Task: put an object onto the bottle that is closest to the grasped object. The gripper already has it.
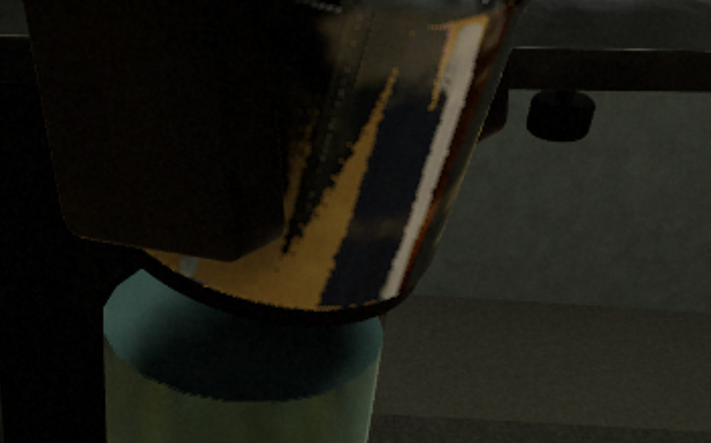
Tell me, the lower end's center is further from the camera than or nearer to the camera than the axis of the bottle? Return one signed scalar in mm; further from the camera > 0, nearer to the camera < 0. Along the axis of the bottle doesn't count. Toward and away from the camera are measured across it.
+2.4
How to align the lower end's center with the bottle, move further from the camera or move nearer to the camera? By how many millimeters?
2.4 mm nearer
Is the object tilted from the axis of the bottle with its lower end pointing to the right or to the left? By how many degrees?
7° left
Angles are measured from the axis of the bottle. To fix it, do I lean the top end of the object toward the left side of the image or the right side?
Left side
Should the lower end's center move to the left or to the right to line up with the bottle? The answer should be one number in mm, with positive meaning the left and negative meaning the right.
+1.4
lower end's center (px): (264, 223)
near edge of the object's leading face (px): (254, 323)
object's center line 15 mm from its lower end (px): (294, 92)
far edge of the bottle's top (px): (249, 249)
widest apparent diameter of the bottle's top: 281 px
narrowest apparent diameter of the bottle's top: 150 px
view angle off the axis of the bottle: 59°
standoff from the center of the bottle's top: 10.6 mm
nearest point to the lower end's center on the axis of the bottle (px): (250, 232)
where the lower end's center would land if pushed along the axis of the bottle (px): (256, 309)
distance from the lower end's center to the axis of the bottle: 2.8 mm
